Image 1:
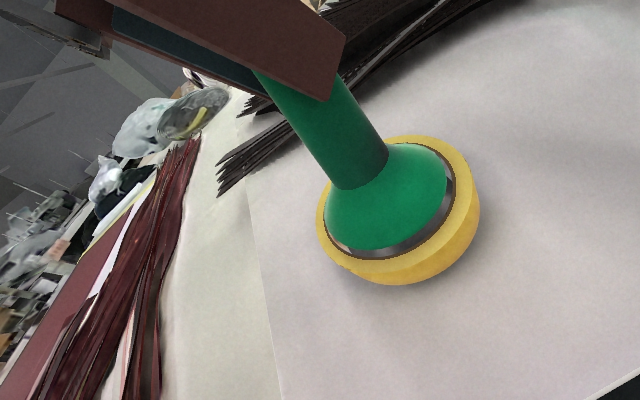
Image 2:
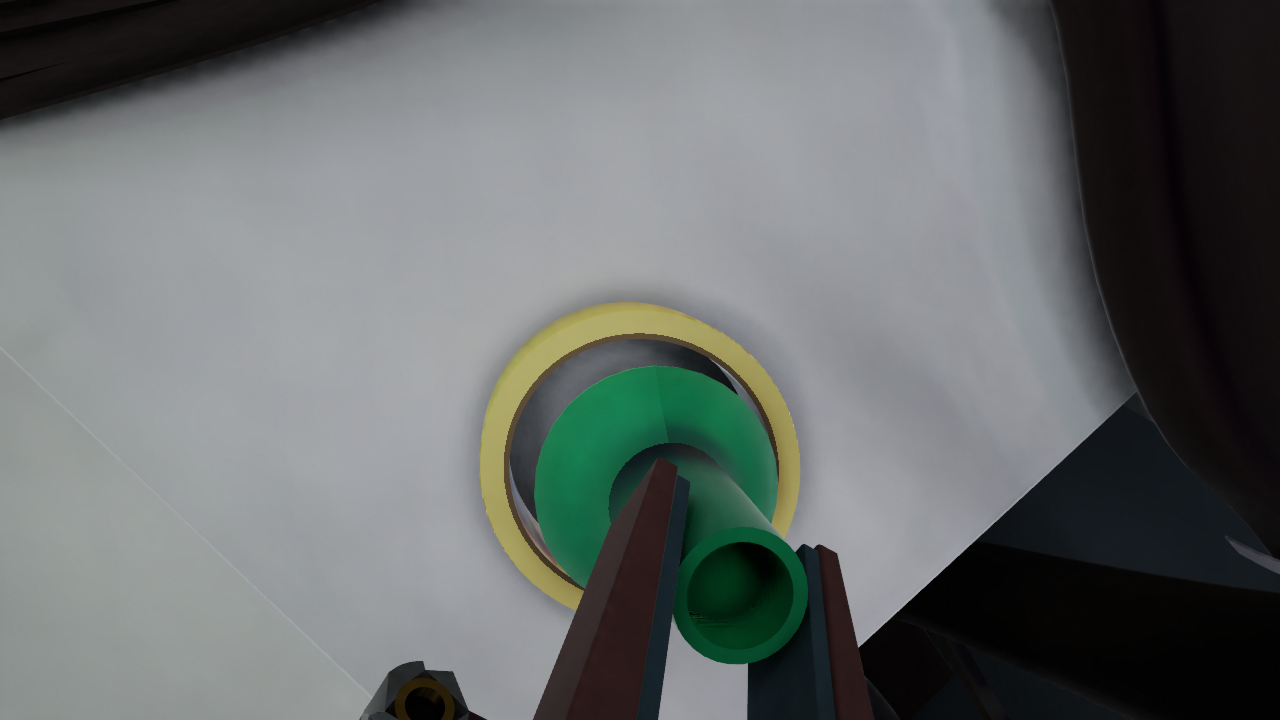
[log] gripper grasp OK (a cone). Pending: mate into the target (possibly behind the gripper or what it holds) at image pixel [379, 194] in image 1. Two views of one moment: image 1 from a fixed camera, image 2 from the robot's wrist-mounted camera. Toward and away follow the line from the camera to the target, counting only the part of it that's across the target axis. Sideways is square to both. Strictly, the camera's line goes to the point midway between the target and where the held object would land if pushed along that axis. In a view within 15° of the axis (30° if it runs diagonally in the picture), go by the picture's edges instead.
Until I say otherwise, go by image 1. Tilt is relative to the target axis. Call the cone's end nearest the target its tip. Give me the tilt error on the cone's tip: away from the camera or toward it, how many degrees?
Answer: Toward the camera, 2°
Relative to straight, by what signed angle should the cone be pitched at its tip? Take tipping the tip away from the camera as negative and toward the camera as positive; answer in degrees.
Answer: -2°
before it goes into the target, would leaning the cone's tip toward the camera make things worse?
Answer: yes
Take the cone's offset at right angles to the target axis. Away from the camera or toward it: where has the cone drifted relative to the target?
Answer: Toward it
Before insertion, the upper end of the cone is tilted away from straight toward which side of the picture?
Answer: Right
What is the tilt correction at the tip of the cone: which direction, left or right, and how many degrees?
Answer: Right, 2°
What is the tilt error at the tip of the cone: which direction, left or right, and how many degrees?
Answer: Left, 2°
